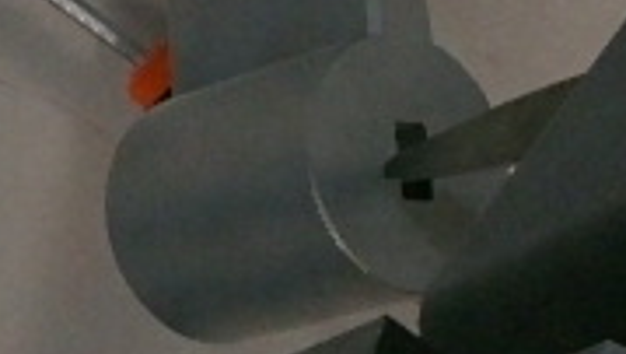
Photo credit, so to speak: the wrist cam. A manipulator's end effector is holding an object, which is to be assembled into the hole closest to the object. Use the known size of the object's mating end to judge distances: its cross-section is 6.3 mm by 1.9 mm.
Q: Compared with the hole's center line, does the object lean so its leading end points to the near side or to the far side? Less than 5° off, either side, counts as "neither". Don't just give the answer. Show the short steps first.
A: Leading end at [387, 171]
20 mm back along its center line: [477, 144]
If it were straight, that would be at [515, 134]
The difference has a component of 34.4 px to the near side
At about 6.56 px/mm, that's 34.4 / 6.56 = 5.2 mm
Its rear end leans asin(5.2 / 20) = 15° that way, so its leading end points to the far side
So: Far side
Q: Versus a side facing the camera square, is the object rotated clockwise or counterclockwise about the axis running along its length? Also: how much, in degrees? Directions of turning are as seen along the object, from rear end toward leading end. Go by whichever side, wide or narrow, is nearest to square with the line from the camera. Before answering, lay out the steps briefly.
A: Across its leading end, its midline runs from [385, 181] to [389, 160]
Square to the camera, that would run from [390, 181] to [384, 160]
So it's rolled about 28° clockwise
So: Clockwise, 28°
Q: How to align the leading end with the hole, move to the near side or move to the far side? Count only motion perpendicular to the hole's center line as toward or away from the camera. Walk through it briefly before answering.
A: Leading end at [387, 171], hole at [414, 161]
Gap along the axis ≈ 0.3 mm
Pushed straight in, it lands at [385, 171]
Its miss has a component of 30.3 px to the near side
Scale that way ≈ 6.5 px/mm
Offset = 30.3 / 6.5 = 4.7 mm
So: Far side
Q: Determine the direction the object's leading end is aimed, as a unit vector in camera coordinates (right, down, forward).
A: [-0.64, 0.16, 0.75]
